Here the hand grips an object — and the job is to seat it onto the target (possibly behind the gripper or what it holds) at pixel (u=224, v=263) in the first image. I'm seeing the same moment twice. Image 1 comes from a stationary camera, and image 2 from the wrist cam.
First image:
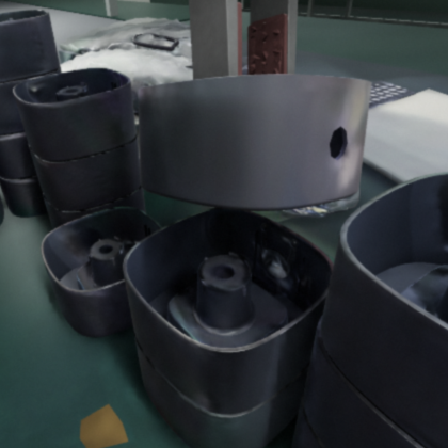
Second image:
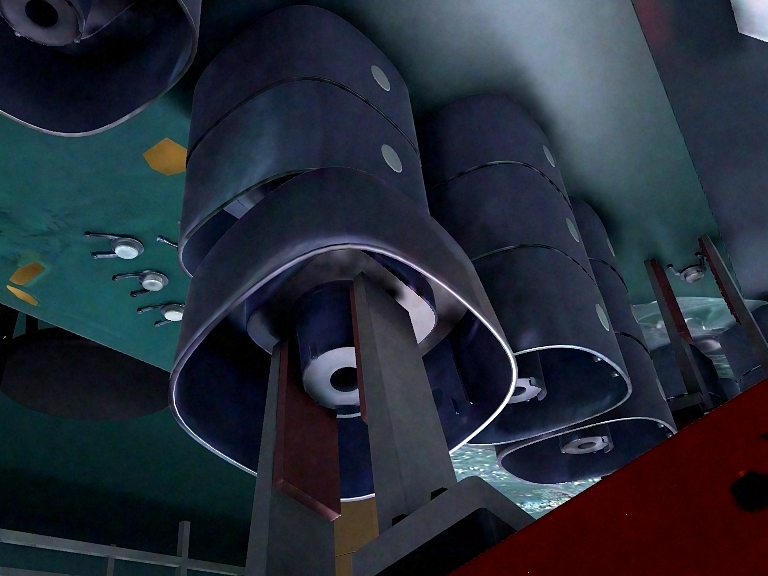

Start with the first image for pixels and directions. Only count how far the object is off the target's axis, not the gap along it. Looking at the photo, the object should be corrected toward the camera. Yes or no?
Yes
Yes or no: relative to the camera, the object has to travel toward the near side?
Yes
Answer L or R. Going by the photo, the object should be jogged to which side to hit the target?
L
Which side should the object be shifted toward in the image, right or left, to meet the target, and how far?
Left, 7 mm
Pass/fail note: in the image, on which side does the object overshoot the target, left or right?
Right
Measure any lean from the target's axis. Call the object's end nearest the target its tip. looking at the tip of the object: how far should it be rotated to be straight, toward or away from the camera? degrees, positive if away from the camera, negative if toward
+21°
